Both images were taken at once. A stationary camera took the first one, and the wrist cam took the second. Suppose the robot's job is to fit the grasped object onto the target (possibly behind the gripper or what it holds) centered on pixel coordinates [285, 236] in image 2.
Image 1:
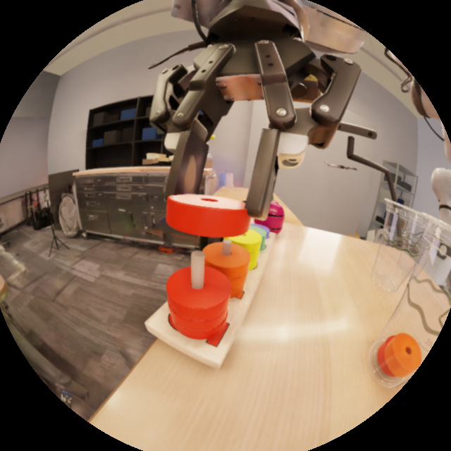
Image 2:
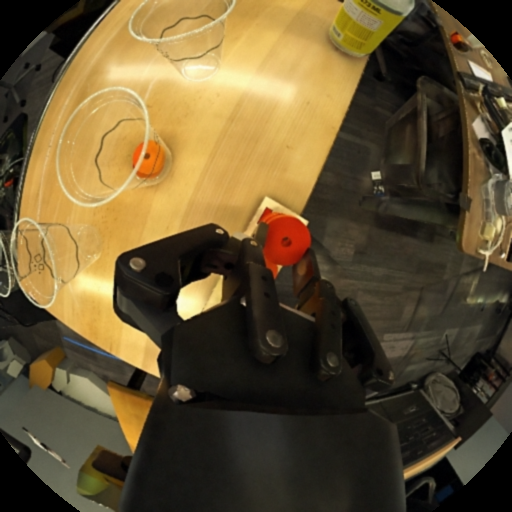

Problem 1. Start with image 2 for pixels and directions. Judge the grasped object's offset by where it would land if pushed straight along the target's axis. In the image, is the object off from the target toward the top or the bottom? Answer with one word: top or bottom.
top
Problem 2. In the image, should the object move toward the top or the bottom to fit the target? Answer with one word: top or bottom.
bottom
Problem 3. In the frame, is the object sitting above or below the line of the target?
Above
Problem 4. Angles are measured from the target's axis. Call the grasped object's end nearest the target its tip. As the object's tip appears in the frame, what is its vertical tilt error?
Tip tilted up
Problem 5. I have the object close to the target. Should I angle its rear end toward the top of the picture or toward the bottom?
Top
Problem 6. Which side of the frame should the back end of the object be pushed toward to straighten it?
Right
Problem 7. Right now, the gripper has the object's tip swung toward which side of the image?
Right
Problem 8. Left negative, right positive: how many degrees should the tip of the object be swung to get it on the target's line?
-3°
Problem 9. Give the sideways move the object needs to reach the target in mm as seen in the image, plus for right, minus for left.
+3.8 mm
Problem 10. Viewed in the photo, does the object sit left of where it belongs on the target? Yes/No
Yes
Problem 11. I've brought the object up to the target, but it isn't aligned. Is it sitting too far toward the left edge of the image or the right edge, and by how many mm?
The left edge, 3.8 mm
